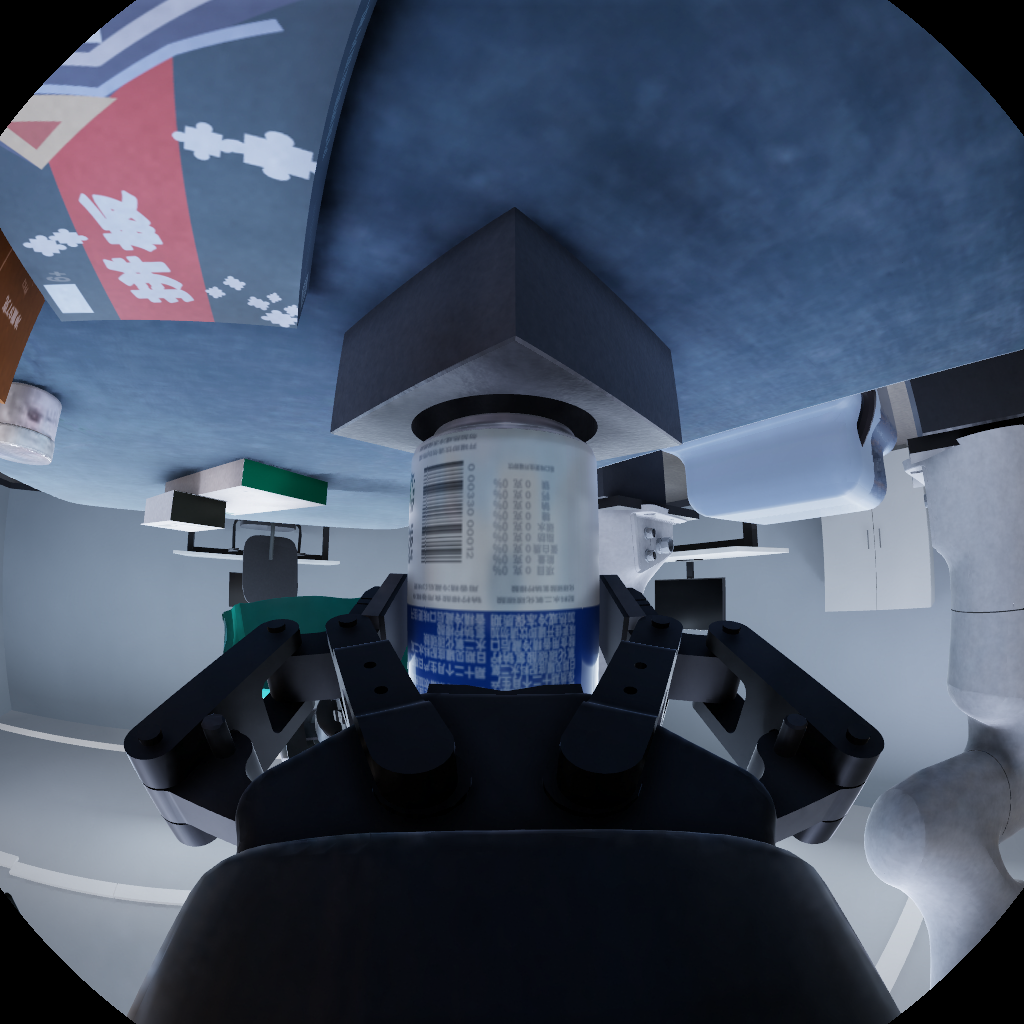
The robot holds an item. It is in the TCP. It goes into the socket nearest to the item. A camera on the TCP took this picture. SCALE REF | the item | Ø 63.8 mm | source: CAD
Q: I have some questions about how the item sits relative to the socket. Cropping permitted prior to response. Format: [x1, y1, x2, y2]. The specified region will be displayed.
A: [240, 260, 750, 770]
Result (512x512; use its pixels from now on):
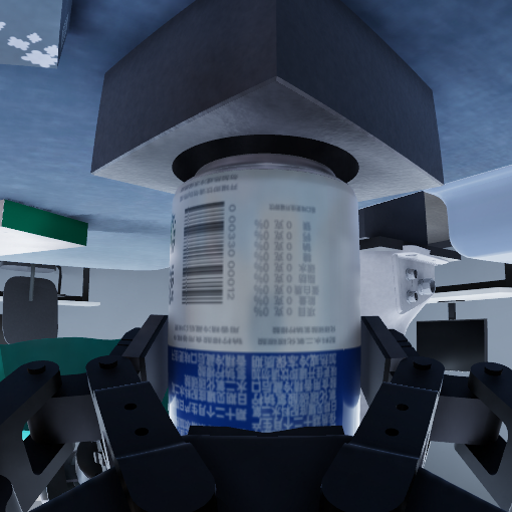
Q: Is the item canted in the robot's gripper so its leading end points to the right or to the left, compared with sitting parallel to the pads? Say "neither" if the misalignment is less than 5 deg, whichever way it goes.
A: neither
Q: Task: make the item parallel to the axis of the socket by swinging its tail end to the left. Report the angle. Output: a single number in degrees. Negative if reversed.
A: 0
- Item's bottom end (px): (265, 177)
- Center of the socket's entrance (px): (265, 172)
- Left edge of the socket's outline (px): (173, 173)
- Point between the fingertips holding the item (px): (264, 343)
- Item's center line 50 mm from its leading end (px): (264, 321)
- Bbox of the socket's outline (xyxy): [172, 134, 359, 197]
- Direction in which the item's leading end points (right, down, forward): [0.00, -0.99, 0.15]
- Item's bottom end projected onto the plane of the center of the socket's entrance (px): (265, 169)
